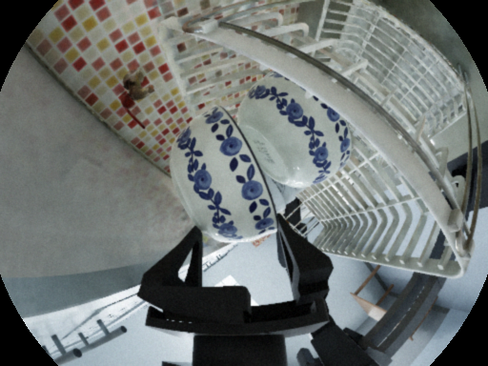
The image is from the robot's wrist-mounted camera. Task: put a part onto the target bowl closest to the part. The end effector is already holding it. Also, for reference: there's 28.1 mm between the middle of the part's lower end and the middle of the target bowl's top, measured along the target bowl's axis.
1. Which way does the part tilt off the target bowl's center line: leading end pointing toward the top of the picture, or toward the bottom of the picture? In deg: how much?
14 degrees down
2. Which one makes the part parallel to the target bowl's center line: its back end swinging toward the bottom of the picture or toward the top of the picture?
down
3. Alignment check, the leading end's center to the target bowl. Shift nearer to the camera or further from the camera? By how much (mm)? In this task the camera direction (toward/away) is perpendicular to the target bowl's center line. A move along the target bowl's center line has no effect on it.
Hard to tell from this view: probably between 13.0 mm nearer and 3.0 mm further. A closer look or another angle would help.
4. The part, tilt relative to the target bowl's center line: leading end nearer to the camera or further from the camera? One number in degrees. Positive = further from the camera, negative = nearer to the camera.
-2
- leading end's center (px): [243, 169]
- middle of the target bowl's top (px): [261, 154]
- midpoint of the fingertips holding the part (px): [237, 224]
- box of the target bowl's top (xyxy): [237, 122, 289, 185]
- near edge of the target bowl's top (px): [273, 145]
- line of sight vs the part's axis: 81 degrees
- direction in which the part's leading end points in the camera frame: [0.90, -0.43, 0.12]
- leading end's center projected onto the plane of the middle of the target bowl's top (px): [262, 154]
